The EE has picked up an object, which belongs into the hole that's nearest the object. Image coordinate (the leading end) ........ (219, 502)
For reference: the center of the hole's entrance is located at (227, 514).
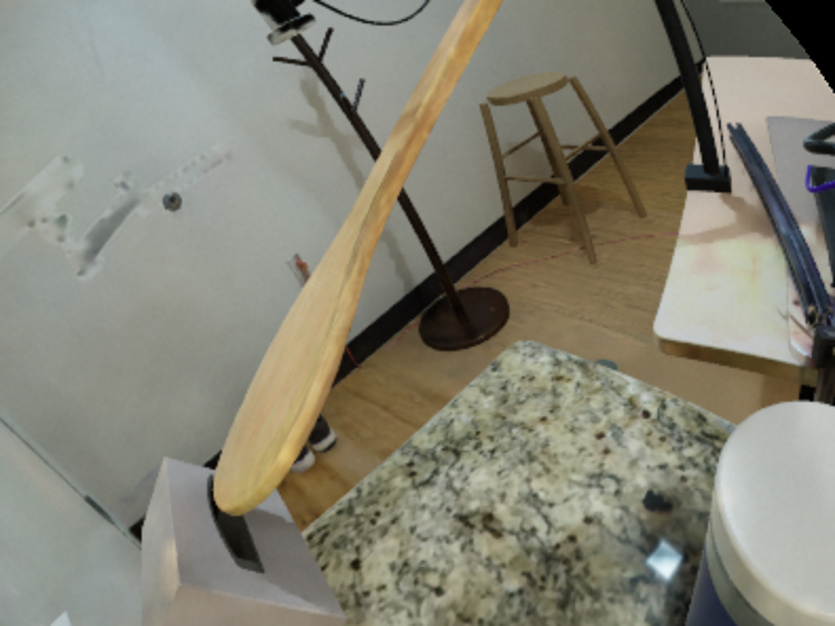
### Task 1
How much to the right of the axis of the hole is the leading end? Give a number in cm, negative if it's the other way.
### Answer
-0.43
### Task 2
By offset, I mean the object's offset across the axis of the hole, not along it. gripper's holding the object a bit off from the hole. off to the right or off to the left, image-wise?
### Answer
to the left
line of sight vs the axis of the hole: 68 degrees
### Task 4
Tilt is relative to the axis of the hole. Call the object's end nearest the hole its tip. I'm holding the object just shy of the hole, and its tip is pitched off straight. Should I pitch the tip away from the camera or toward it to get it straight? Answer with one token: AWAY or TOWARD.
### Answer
AWAY
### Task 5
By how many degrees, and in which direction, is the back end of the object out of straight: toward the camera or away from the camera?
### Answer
2°, away from the camera
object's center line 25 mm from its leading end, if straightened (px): (242, 437)
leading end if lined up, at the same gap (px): (234, 495)
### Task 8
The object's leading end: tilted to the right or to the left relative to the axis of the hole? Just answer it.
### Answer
left
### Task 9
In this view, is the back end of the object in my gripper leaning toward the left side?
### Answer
No
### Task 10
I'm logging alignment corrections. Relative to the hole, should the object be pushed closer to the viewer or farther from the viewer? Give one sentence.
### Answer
It should be pushed farther from the viewer.
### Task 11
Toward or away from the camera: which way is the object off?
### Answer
Toward the camera
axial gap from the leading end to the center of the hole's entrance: 0.80 cm
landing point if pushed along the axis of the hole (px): (212, 522)
